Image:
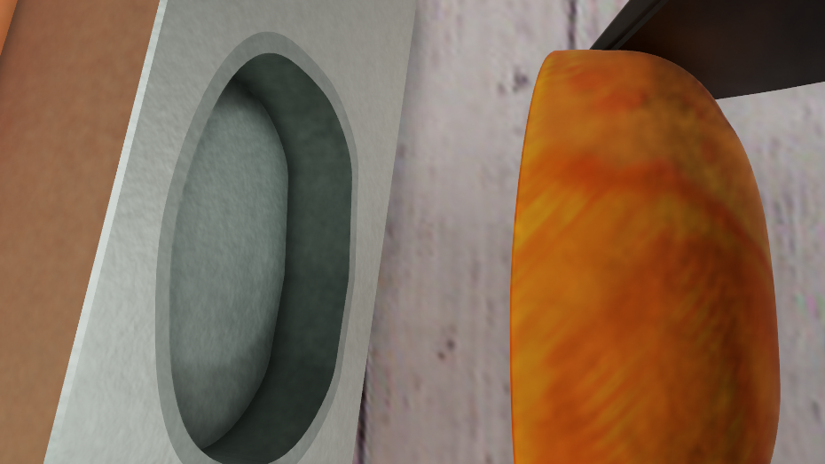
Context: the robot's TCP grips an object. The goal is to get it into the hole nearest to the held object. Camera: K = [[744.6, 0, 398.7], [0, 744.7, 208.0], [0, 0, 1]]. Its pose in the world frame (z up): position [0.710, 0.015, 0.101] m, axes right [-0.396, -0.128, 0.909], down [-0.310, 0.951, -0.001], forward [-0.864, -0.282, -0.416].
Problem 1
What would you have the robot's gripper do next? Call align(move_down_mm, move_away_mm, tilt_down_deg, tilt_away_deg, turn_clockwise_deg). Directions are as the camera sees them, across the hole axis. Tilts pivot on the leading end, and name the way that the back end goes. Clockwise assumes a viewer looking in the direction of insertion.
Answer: align(-4.6, 8.2, 1, 1, 0)
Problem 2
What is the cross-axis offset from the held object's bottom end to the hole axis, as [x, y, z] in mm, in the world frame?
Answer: [-7.0, -6.2, 0.0]
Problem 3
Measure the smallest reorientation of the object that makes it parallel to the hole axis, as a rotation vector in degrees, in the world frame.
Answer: [-1, -1, 0]
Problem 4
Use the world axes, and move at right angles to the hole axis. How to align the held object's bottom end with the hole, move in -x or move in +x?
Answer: -x
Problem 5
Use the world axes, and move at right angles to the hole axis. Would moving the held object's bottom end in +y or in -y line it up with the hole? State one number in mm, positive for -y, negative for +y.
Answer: 6.2
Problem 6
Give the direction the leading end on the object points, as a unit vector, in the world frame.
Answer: [-0.02, 0.02, -1.00]
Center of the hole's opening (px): (277, 257)
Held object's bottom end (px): (558, 299)
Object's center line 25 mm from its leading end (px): (772, 305)
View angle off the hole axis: 56.2 degrees
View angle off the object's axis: 76.9 degrees
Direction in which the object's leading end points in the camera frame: [-0.91, 0.03, 0.42]
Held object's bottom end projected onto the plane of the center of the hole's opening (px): (246, 284)
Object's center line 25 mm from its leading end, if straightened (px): (772, 310)
